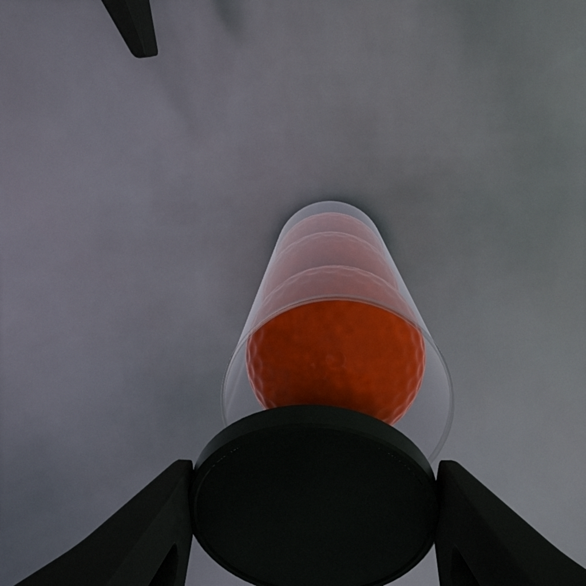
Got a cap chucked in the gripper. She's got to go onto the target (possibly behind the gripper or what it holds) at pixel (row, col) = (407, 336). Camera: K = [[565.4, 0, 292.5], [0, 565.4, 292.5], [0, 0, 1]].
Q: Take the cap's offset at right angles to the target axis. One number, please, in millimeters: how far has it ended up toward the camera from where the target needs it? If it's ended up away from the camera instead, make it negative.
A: -15.5 mm
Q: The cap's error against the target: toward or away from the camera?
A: Away
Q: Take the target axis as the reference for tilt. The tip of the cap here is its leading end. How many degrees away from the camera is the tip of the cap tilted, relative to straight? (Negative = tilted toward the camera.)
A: -13°
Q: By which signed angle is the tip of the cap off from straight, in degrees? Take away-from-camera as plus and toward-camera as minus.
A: -13°
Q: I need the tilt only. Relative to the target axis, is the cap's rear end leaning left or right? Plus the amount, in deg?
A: Left, 1°
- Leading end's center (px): (312, 499)
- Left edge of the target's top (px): (219, 406)
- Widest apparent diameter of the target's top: 236 px
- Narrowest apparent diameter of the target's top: 210 px
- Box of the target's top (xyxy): [219, 295, 454, 506]
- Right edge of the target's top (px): (455, 408)
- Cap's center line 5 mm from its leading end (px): (312, 521)
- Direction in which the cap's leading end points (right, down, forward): [0.06, -0.49, 0.87]
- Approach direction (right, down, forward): [0.05, -0.29, 0.96]
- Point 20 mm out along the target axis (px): (338, 466)
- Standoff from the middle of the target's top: 7.7 mm
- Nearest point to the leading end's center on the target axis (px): (337, 427)
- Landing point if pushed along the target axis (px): (313, 475)
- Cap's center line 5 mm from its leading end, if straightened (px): (312, 516)
